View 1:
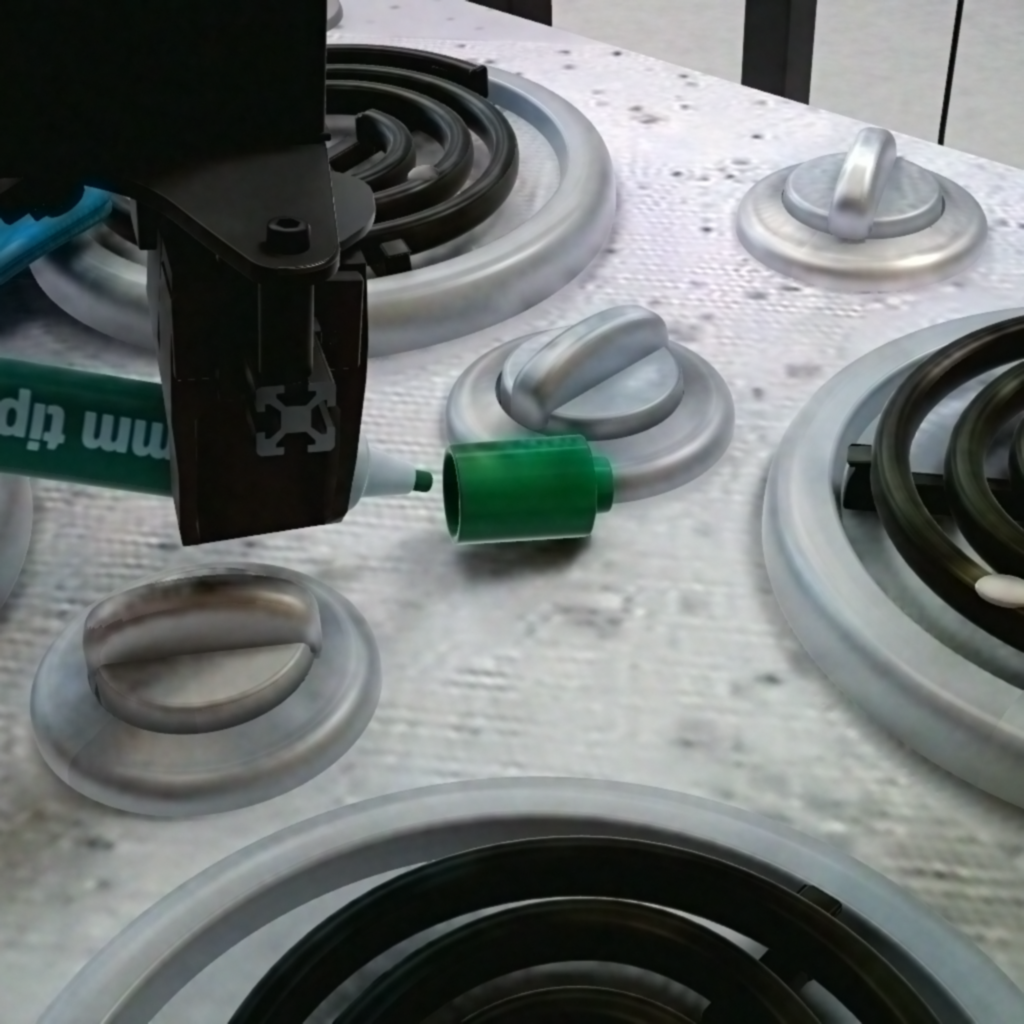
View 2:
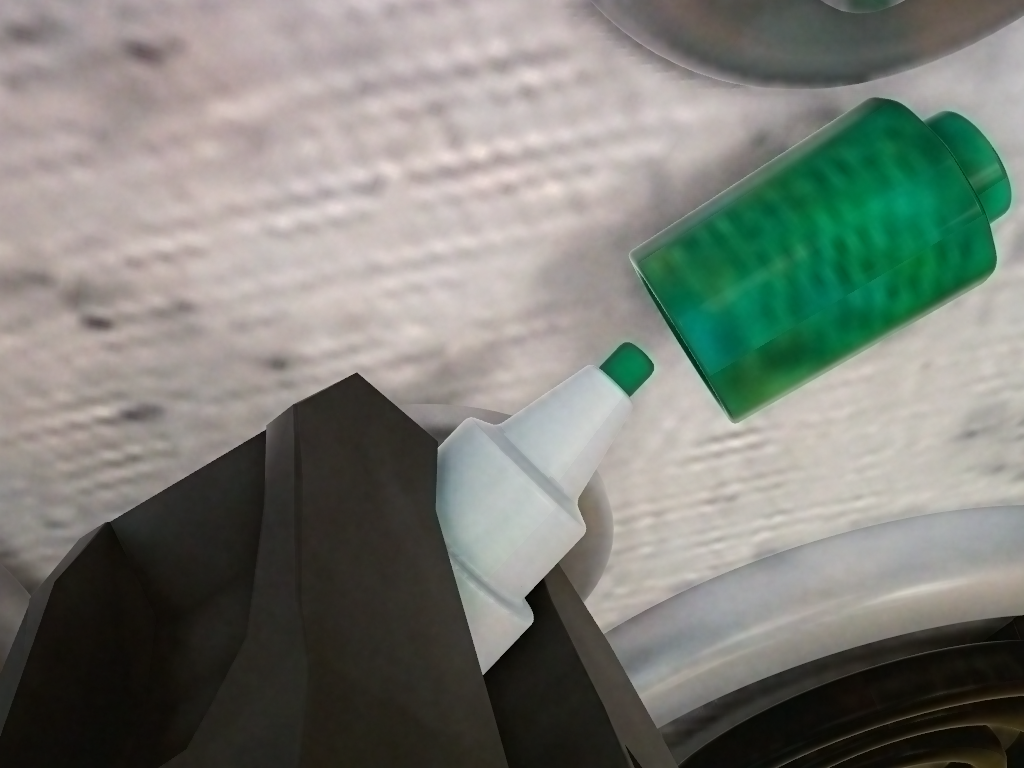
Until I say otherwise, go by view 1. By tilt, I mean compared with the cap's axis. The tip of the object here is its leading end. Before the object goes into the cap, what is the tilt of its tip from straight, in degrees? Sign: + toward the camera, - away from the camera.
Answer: -13°
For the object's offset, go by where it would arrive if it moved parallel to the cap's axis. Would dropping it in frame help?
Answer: Yes
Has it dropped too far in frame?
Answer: No
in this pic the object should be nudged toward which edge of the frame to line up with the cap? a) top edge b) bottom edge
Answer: b
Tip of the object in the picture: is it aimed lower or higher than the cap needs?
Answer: lower
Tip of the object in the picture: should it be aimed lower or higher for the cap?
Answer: higher
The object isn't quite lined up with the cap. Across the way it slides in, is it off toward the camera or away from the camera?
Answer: away
